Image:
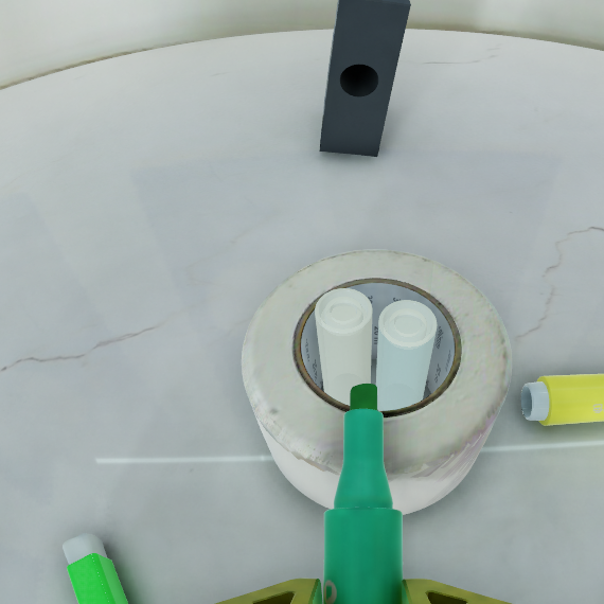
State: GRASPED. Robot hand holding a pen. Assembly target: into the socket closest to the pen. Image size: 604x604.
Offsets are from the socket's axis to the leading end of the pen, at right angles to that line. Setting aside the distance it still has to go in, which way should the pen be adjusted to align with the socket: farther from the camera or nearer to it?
Farther
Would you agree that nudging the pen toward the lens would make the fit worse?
Yes
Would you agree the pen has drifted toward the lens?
Yes
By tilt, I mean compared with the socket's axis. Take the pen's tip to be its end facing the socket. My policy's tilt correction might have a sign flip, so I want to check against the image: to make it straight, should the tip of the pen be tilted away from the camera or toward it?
The tip should be tilted away from the camera.
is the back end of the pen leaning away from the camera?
yes
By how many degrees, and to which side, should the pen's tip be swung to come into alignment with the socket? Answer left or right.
2 degrees, left
